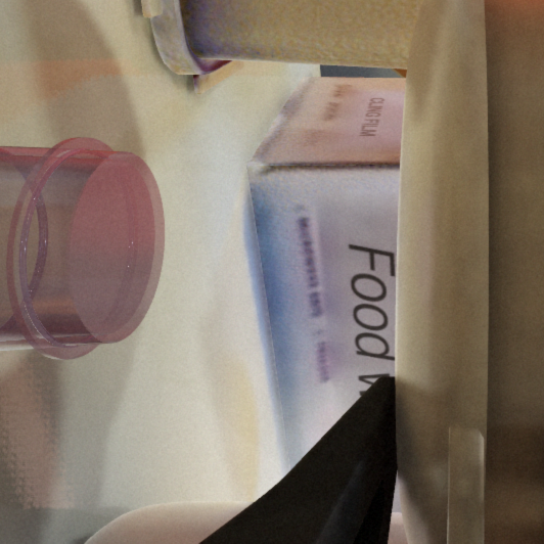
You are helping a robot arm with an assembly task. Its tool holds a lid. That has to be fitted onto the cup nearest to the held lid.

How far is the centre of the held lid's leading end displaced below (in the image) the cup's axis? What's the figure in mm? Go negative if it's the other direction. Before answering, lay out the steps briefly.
Leading end at x=412, y=260, cup at x=124, y=245
Gap along the axis ≈ 60.8 mm
Pushed straight on, it lands at x=130, y=263
Its miss has a component of 18.6 px toward the bottom of the picture
Scale that way ≈ 4.72 px/mm
Offset = 18.6 / 4.72 = 3.9 mm
Answer: 3.9

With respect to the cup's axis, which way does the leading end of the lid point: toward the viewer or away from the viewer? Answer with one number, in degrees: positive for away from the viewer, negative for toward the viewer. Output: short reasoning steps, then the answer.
If it were straight, the lid would be seen about 87° from end-on
It's seen about 87° from end-on
Its rear end leans 87 - 87 = 0°
Answer: 0

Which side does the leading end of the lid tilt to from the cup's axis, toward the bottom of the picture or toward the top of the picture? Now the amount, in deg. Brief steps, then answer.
Leading end at x=412, y=260
20 mm back along its center line: x=501, y=260
If it were straight, that would be at x=501, y=259
The difference has a component of 1.1 px toward the bottom of the picture
At about 4.48 px/mm, that's 1.1 / 4.48 = 0.2 mm
Its rear end leans asin(0.2 / 20) = 1° that way, so its leading end points toward the top of the picture
Answer: Up, 1°

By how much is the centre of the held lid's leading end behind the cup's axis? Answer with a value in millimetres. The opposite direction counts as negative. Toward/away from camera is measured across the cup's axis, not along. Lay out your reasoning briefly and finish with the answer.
Leading end at x=412, y=260, cup at x=124, y=245
Gap along the axis ≈ 60.8 mm
Pushed straight on, it lands at x=130, y=263
Its miss has a component of 8.0 px away from the viewer
Scale that way ≈ 2.26 px/mm
Offset = 8.0 / 2.26 = 3.5 mm
Answer: 3.5

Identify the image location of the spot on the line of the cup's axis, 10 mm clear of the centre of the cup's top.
x=172, y=244

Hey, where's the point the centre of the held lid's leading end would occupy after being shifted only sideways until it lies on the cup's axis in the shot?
x=411, y=242
